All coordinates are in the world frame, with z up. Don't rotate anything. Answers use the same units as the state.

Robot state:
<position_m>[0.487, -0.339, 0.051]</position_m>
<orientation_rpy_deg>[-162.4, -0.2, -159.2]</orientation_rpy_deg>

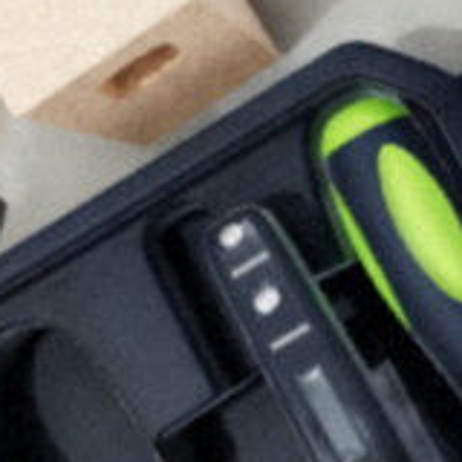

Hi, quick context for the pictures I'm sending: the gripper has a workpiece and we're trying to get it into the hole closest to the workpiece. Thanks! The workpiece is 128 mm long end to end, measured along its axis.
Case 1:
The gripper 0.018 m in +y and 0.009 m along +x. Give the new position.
[0.496, -0.321, 0.051]
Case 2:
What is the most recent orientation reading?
[-162.4, -0.2, -159.2]
